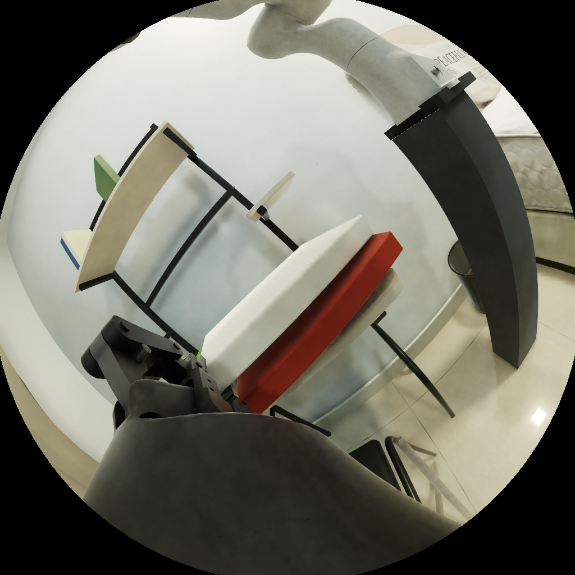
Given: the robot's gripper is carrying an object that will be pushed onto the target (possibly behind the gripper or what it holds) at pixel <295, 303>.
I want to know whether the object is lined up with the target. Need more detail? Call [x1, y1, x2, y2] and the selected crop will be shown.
[130, 170, 460, 500]
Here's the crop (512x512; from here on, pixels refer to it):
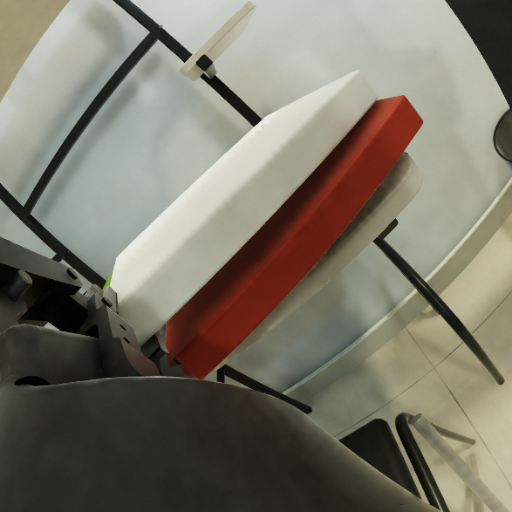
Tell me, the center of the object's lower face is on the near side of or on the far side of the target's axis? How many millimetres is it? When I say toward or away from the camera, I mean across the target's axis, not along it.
Can't tell exactly from this view: probably between 5.0 mm to the near side and 5.0 mm to the far side. I'd look again from closer, or from another side.
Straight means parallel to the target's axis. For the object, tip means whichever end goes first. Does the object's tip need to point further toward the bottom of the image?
No
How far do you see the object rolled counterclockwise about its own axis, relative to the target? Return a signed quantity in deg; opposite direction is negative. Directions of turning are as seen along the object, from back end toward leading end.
11
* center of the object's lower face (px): x=234, y=204
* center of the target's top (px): x=257, y=207
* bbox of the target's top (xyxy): [162, 93, 404, 369]
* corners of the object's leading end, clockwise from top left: x=133, y=275, x=280, y=133, x=380, y=97, x=136, y=352
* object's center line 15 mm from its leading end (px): x=220, y=188
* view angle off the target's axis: 72 degrees
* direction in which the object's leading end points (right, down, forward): [0.64, 0.74, 0.21]
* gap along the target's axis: 14.3 mm
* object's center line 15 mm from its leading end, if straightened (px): x=218, y=190
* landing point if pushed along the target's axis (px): x=248, y=216
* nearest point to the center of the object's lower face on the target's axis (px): x=242, y=195
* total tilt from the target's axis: 6 degrees
